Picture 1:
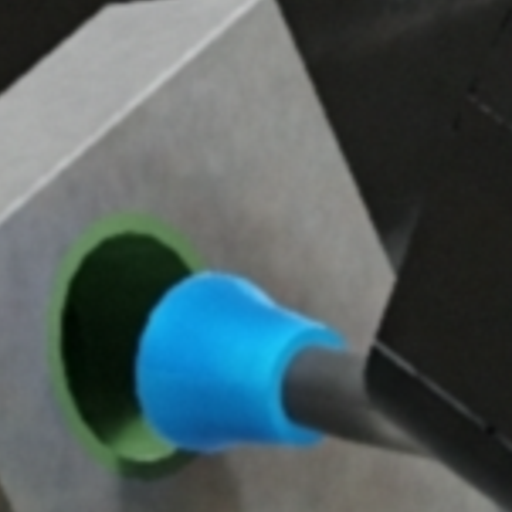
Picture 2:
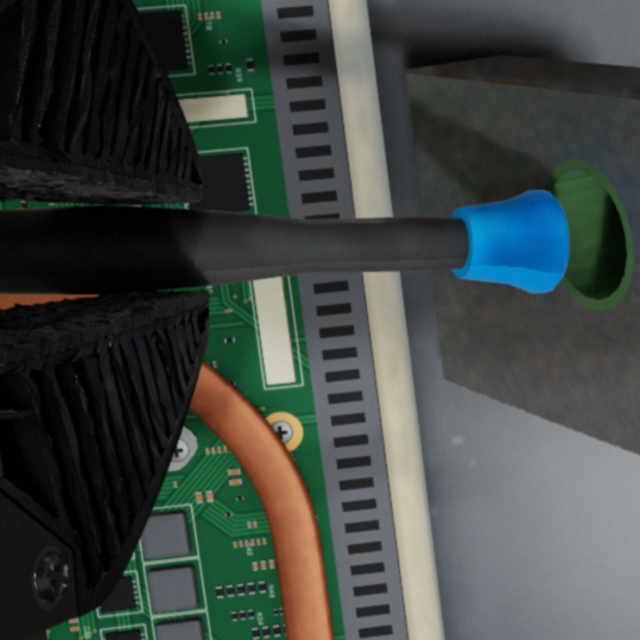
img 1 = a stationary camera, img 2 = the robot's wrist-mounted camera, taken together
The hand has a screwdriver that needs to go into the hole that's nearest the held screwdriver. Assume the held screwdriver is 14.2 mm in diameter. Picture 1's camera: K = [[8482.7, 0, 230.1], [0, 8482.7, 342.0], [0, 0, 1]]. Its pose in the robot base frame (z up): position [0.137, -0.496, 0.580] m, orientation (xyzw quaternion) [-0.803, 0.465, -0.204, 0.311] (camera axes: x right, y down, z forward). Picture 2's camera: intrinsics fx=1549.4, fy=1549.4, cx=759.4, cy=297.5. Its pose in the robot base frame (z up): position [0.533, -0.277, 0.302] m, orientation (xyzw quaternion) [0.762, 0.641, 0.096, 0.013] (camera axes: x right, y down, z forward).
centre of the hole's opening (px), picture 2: [586, 235]
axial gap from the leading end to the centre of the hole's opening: 5 mm
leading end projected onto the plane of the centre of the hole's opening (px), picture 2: [579, 234]
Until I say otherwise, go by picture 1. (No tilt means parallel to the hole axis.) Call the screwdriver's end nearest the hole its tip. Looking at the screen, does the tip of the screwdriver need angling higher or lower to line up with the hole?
Lower
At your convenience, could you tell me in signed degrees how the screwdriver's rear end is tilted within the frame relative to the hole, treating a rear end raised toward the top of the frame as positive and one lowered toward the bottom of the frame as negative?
-13°
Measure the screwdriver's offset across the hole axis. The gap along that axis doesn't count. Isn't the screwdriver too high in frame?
No
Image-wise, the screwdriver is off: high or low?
Low
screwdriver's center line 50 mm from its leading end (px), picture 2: [177, 248]
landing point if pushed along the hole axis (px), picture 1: [146, 363]
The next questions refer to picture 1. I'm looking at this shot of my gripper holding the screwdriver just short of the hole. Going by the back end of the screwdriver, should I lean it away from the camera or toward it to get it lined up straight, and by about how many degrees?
Away from the camera, 4°
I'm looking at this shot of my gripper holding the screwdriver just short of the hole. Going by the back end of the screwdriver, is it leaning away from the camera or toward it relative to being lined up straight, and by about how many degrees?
Toward the camera, 4°
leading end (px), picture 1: [191, 358]
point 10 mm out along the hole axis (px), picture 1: [230, 336]
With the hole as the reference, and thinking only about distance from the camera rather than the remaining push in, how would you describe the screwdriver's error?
Further from the camera than the target
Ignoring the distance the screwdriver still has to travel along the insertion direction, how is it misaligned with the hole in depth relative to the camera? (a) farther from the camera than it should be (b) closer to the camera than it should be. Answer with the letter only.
a
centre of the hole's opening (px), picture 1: [138, 346]
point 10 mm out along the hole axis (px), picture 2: [527, 250]
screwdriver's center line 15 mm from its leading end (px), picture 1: [323, 389]
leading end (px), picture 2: [551, 241]
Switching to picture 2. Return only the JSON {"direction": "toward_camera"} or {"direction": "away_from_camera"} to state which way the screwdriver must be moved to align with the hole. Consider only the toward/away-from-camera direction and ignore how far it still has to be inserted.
{"direction": "toward_camera"}
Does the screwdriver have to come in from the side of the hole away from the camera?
Yes
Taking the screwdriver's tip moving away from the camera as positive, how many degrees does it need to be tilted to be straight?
8°
